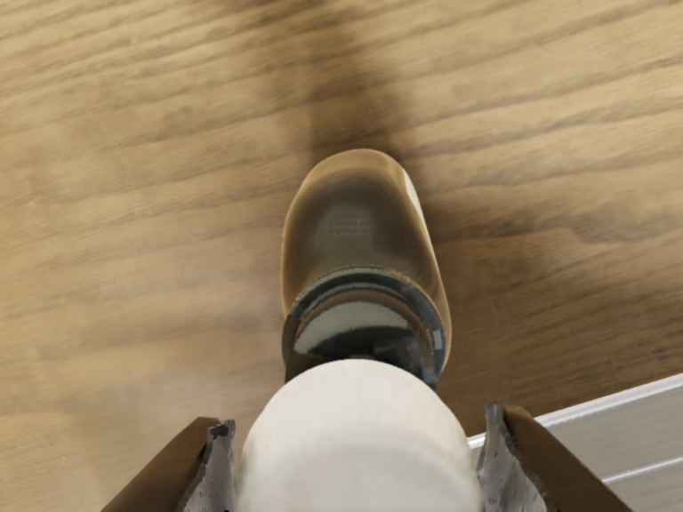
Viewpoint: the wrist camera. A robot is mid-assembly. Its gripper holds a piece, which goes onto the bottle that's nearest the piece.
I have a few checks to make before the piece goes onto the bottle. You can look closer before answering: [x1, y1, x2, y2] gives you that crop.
[180, 212, 480, 512]
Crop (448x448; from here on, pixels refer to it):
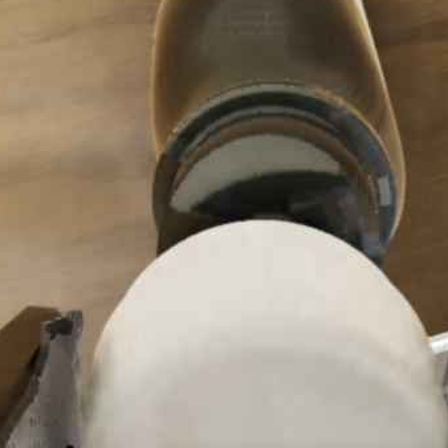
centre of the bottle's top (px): [269, 256]
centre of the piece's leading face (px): [261, 364]
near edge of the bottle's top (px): [277, 148]
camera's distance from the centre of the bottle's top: 11.9 cm
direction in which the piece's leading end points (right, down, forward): [-0.01, -0.21, 0.98]
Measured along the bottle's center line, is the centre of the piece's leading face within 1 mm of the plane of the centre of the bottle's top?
no
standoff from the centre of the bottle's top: 15.6 mm
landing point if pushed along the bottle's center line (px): [267, 289]
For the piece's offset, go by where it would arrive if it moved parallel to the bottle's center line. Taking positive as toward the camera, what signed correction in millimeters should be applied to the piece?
+3.8 mm
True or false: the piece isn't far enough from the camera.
False
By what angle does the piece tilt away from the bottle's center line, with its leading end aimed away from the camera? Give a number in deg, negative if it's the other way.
3
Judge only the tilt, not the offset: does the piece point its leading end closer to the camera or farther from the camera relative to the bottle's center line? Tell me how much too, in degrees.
farther, 3°
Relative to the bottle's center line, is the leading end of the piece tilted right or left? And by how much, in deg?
left, 4°
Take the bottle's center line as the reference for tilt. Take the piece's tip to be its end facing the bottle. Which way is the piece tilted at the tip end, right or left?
Left
